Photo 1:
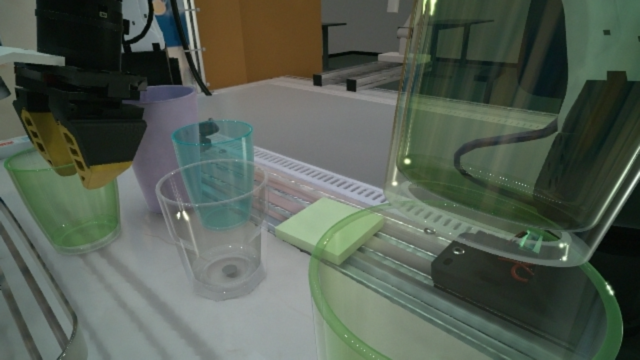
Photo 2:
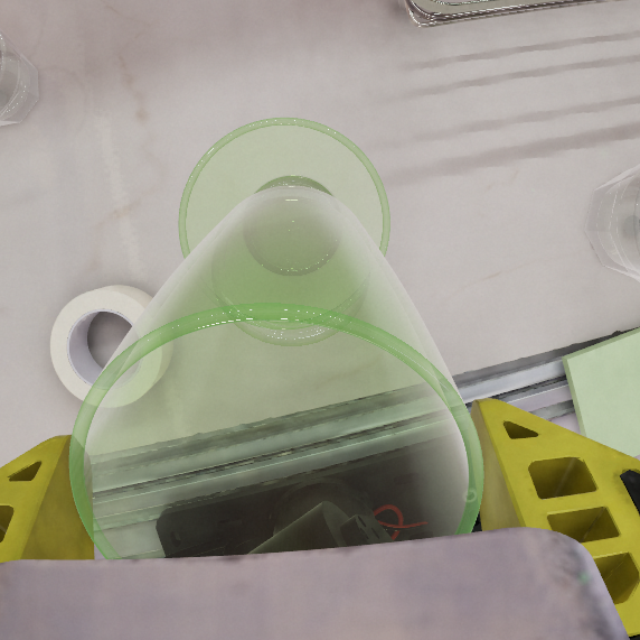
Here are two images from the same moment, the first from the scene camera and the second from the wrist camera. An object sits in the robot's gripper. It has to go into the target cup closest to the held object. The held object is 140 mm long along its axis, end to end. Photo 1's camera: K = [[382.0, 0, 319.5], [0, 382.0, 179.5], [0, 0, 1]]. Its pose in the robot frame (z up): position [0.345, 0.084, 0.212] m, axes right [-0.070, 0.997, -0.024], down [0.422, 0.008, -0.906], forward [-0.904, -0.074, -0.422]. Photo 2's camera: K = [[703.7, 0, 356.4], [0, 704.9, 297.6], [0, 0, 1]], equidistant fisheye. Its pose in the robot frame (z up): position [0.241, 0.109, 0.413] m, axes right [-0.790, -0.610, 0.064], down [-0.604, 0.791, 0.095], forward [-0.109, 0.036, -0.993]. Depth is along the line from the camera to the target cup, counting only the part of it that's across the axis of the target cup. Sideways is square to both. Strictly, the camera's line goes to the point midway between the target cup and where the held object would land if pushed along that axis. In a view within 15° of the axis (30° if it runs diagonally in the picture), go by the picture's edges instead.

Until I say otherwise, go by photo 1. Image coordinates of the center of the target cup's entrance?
(449, 265)
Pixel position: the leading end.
(476, 217)
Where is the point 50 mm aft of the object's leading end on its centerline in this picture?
(535, 51)
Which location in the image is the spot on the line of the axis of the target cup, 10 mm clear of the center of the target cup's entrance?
(453, 236)
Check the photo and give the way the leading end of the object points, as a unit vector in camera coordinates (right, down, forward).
[-0.22, 0.94, 0.26]
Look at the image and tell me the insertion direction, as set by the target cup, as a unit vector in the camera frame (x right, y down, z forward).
[0.02, 0.91, 0.42]
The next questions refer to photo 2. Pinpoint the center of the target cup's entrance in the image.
(283, 223)
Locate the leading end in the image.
(291, 263)
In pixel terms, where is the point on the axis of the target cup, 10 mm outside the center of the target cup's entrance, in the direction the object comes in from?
(282, 223)
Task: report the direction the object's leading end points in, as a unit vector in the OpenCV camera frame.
[-0.06, -0.38, 0.92]
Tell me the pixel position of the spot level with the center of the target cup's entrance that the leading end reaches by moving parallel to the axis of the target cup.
(292, 262)
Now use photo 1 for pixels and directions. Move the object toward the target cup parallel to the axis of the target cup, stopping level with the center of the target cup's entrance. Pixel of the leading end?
(472, 243)
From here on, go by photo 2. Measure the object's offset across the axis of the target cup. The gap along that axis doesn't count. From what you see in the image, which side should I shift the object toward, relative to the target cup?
The left
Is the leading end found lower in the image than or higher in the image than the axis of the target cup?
lower
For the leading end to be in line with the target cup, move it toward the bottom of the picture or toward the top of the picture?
up
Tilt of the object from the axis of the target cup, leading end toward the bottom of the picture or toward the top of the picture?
up
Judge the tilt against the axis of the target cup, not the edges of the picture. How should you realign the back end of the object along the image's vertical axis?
Tilt it up
